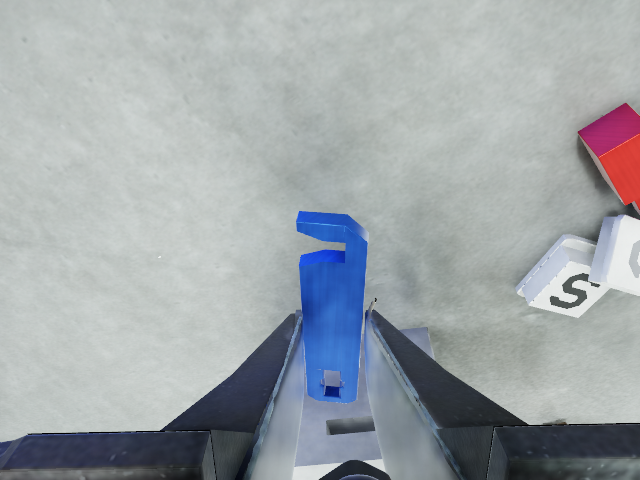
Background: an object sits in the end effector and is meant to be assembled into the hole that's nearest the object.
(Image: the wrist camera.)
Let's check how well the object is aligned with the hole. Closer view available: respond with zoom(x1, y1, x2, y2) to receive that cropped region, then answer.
zoom(200, 290, 390, 480)
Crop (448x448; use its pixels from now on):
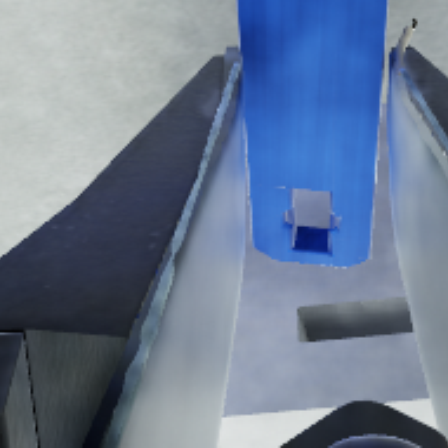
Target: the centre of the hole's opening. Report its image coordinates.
(357, 319)
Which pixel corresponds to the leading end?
(312, 251)
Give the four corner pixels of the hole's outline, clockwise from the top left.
(297, 306), (414, 295), (419, 331), (298, 343)
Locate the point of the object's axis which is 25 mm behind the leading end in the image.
(312, 148)
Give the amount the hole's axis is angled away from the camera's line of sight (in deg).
28.3
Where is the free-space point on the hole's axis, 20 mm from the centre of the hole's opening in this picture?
(343, 246)
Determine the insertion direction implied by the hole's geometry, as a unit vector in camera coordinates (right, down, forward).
[0.14, 0.74, 0.66]
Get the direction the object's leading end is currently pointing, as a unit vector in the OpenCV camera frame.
[0.02, 0.72, 0.69]
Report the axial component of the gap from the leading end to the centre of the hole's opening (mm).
19.4
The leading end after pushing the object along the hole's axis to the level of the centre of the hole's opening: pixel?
(328, 321)
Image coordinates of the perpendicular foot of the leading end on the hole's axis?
(343, 249)
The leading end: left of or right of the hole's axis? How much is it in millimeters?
4.3 mm left
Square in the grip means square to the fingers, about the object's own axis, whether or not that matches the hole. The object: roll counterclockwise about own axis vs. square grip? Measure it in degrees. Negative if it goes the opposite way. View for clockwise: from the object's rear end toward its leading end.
-8.0
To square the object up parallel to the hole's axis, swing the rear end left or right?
Left
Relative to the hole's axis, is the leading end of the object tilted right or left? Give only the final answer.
Left
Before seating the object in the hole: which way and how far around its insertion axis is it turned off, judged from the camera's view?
clockwise 8.7°
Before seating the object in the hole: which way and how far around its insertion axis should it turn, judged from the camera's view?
counterclockwise 8.7°
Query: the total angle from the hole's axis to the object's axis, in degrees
7.3
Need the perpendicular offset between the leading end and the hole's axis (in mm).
4.3
